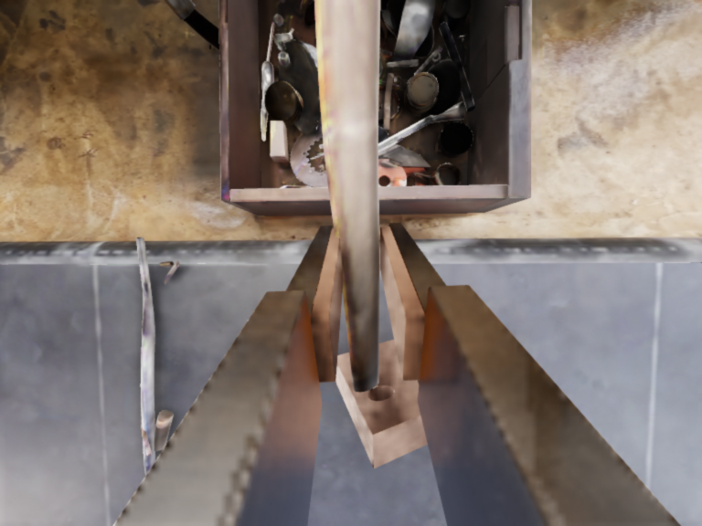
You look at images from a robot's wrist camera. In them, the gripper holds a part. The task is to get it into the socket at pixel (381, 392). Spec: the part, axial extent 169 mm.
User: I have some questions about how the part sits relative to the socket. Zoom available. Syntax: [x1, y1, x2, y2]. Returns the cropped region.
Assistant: [260, 290, 490, 520]
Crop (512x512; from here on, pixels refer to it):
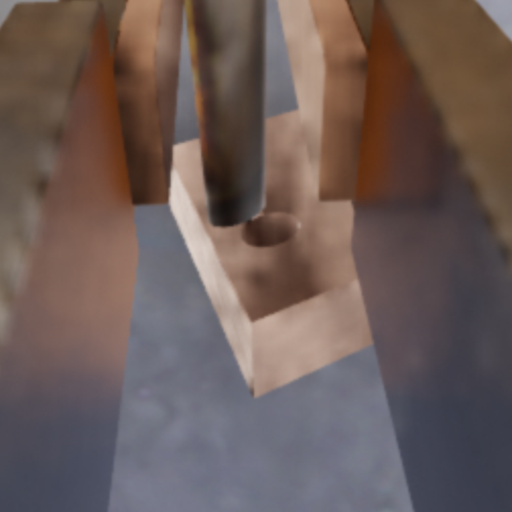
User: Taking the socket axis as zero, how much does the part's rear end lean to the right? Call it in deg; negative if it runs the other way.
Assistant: 0
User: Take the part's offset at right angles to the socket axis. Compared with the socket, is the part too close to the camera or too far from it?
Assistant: Too close
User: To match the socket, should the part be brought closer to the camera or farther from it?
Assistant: Farther
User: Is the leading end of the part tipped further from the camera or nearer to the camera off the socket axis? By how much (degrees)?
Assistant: Further, 4 degrees
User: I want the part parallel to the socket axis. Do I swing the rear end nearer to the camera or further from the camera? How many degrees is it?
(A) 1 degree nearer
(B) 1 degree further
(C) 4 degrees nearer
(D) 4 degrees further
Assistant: D
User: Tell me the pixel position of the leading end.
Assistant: (236, 216)
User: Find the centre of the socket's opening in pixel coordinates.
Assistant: (270, 229)
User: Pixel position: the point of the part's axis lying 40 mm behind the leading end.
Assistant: (230, 22)
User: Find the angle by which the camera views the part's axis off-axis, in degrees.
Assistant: 42 degrees
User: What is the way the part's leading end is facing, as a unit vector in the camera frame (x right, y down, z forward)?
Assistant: [0.05, 0.92, 0.39]
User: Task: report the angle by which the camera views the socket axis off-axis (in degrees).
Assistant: 44 degrees
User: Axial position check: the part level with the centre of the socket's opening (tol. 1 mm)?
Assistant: No
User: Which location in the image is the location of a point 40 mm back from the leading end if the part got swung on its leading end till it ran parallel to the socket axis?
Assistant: (228, 14)
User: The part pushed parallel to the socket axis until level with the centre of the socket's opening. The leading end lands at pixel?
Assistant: (239, 295)
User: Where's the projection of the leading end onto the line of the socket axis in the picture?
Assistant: (269, 156)
